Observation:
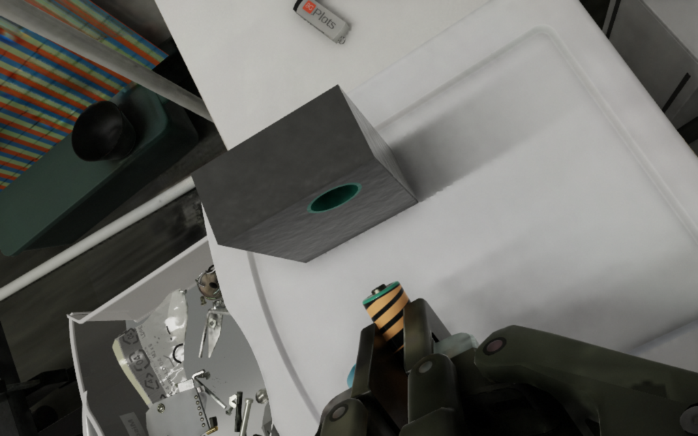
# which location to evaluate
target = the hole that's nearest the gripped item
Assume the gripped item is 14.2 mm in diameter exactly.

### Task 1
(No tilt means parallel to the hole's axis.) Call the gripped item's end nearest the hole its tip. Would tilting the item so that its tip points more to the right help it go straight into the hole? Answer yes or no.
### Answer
yes
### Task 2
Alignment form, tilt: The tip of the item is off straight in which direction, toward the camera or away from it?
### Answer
The tip is off straight by 12° toward the camera.
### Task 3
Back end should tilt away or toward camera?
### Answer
toward
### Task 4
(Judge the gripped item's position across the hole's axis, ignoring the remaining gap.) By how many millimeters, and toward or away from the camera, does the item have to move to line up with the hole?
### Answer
5 mm toward the camera.
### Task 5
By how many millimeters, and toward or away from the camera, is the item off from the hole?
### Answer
5 mm away from the camera.
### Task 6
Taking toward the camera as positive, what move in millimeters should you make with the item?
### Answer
5 mm
